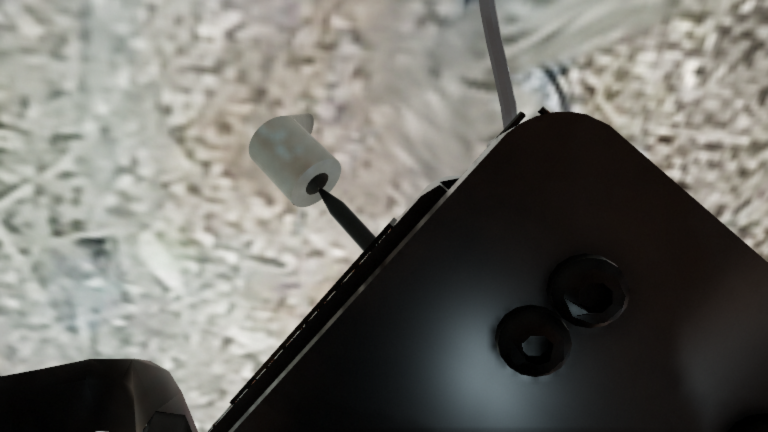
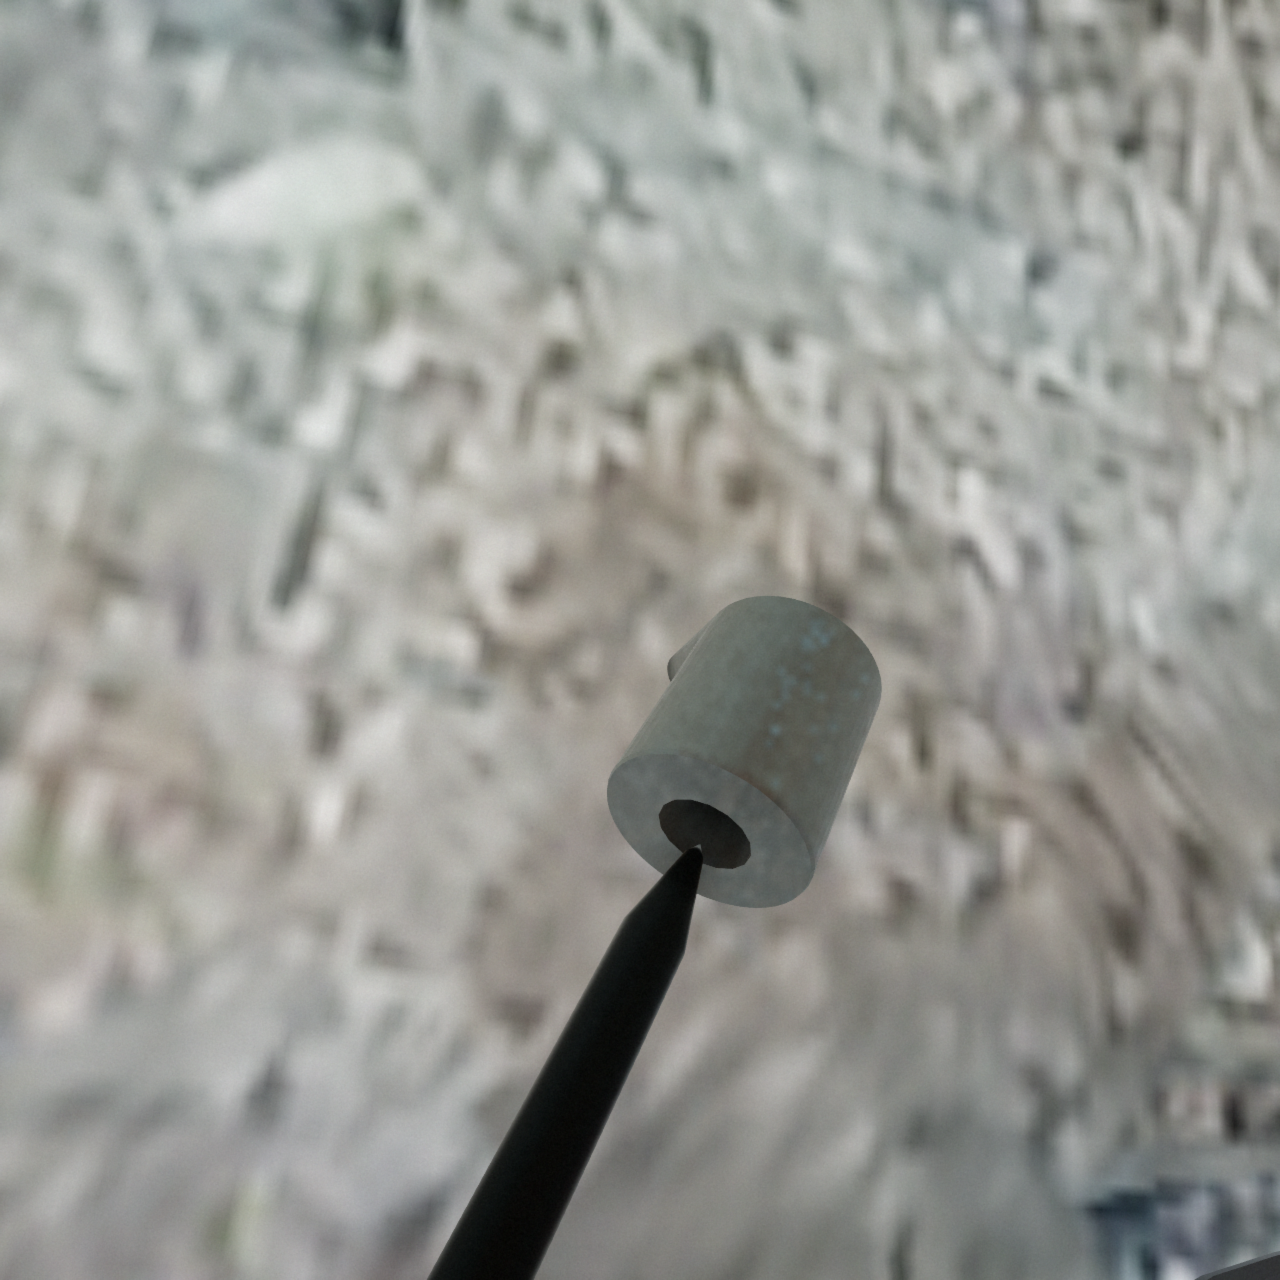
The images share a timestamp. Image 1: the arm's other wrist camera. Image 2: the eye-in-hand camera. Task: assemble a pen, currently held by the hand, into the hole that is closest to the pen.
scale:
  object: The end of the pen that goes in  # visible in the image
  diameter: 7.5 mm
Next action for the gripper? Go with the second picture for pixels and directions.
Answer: Tilt the pen's rear end 3.5° away from the viewer, pivoting on its leading end. Then slide it straight in.

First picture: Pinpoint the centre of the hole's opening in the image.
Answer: [317, 183]

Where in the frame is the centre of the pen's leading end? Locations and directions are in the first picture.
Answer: [318, 187]

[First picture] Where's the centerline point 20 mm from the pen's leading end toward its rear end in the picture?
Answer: [345, 218]

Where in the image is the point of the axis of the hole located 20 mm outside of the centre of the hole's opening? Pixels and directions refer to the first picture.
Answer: [346, 213]

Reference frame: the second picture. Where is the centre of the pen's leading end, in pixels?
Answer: [700, 843]

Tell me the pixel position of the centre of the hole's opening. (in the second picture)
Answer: [704, 834]

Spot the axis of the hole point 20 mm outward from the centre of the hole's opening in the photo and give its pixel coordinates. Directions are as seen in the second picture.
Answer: [631, 975]

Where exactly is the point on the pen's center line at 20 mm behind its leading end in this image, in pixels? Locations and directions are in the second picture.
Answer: [628, 986]

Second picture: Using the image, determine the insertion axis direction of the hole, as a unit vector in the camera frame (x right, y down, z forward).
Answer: [0.44, -0.60, 0.67]

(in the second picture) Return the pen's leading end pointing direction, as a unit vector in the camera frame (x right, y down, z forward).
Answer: [0.42, -0.56, 0.71]

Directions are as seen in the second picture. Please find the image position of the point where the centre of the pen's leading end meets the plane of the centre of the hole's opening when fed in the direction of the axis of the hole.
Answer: [708, 828]

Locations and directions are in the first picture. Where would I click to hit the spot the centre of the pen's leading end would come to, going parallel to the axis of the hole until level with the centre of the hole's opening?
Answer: [314, 184]
